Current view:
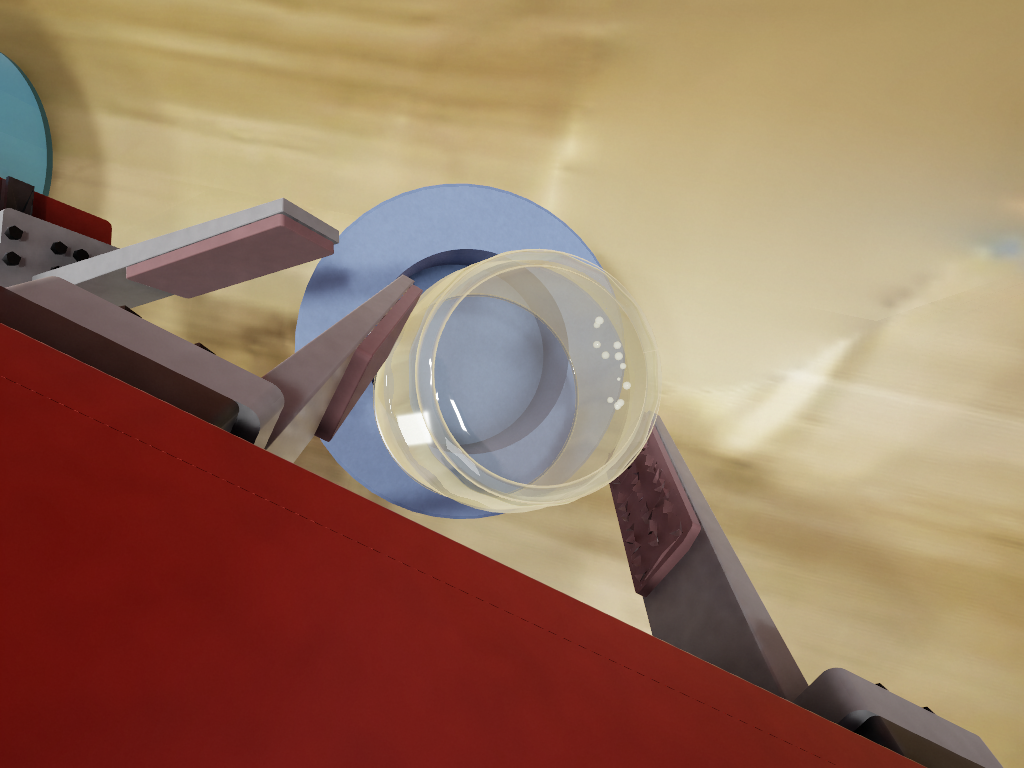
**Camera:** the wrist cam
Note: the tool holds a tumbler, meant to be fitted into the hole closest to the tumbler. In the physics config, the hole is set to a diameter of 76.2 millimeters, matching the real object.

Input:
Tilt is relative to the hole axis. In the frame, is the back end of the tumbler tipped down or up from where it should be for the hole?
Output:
up
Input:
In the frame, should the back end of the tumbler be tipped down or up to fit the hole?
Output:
down
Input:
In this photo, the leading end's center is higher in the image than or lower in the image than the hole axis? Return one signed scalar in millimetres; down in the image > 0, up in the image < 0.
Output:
16
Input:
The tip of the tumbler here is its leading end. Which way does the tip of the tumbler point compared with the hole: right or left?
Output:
Right
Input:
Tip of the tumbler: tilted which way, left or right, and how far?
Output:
2° to the right
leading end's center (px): (479,395)
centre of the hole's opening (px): (472,351)
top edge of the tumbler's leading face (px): (478,293)
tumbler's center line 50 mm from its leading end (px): (511,385)
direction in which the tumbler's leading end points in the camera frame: [-0.23, 0.08, 0.97]
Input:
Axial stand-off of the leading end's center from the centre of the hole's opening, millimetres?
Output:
Unclear from nearly end-on: probably 3 to 27 mm. A side view would help.
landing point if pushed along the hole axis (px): (473,395)
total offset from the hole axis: 16 mm
